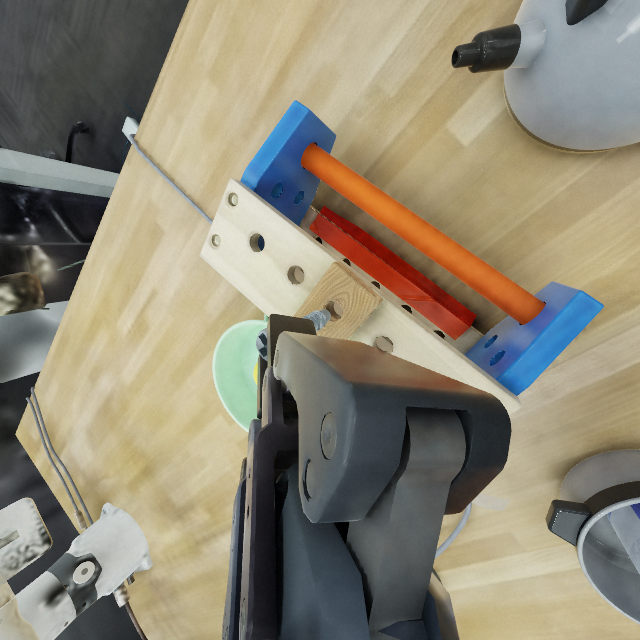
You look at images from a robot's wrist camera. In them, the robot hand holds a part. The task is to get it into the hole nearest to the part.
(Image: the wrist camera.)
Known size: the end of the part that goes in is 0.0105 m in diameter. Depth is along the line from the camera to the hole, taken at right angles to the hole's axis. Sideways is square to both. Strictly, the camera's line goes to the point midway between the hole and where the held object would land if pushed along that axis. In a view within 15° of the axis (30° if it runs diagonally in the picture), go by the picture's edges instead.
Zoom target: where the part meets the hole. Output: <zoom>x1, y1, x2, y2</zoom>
<zoom>280, 270, 380, 370</zoom>
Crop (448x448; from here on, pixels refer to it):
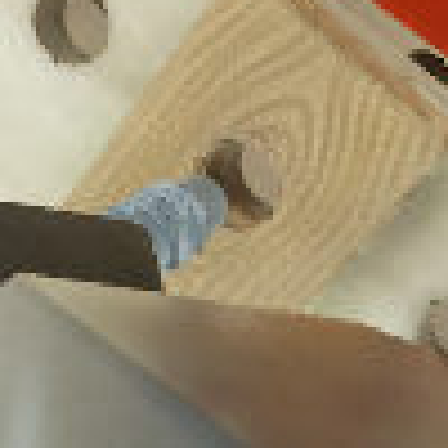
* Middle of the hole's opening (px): (236, 185)
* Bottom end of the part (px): (204, 202)
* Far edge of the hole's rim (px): (201, 203)
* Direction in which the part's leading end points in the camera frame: [0.53, -0.32, 0.78]
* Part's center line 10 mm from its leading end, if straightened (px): (174, 218)
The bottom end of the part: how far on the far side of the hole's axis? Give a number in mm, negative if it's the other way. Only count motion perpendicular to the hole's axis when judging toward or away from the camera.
-1.7
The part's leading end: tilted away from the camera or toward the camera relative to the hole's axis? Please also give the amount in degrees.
10° toward
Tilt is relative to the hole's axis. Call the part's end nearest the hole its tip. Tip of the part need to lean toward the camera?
No
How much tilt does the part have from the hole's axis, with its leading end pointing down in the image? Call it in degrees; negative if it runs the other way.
-1
